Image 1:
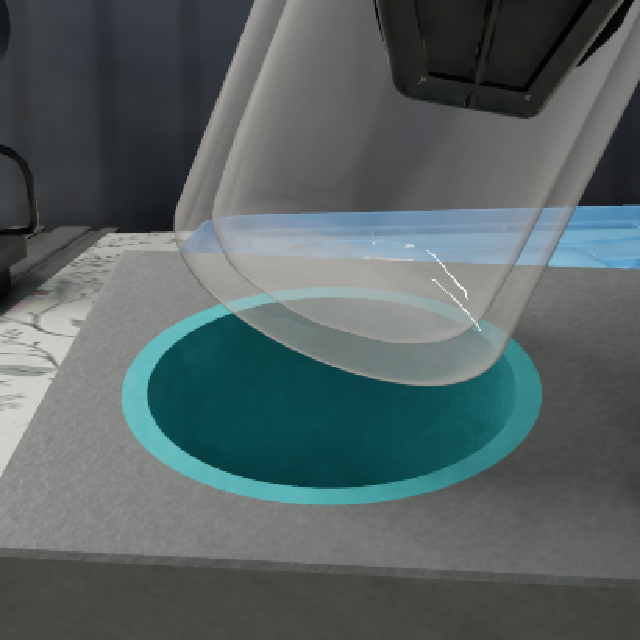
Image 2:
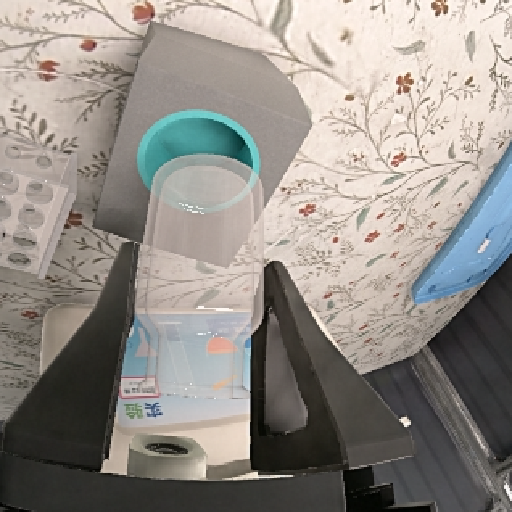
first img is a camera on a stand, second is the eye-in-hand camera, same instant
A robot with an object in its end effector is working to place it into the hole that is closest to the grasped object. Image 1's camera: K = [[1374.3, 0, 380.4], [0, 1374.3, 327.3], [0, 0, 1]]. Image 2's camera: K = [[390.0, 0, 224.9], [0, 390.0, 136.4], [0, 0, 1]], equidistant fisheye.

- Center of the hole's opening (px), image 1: (332, 381)
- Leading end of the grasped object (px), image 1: (330, 304)
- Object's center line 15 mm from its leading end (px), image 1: (378, 195)
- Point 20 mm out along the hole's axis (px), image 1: (331, 231)
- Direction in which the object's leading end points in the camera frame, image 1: [-0.39, 0.85, 0.36]
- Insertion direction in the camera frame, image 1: [-0.01, 0.88, 0.48]
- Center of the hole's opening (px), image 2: (197, 165)
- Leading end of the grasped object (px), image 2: (208, 180)
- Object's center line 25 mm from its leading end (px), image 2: (203, 238)
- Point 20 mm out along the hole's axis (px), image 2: (194, 196)
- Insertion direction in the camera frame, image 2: [0.01, -0.50, 0.87]
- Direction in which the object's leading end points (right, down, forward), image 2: [0.04, -0.79, 0.61]
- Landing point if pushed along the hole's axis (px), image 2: (209, 168)
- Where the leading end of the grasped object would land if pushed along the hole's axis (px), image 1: (331, 362)
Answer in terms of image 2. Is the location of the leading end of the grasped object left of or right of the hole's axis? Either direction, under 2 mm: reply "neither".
Right
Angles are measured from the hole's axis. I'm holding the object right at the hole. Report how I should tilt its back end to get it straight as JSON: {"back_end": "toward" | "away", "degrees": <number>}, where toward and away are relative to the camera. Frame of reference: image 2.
{"back_end": "toward", "degrees": 22.8}
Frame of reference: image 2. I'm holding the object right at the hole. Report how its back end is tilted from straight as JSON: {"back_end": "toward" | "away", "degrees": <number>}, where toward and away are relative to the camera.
{"back_end": "away", "degrees": 22.8}
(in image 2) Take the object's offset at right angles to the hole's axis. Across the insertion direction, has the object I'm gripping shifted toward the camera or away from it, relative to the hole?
It has shifted away from the camera.
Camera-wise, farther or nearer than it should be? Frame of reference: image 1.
Farther
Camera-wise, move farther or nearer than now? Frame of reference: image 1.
Nearer
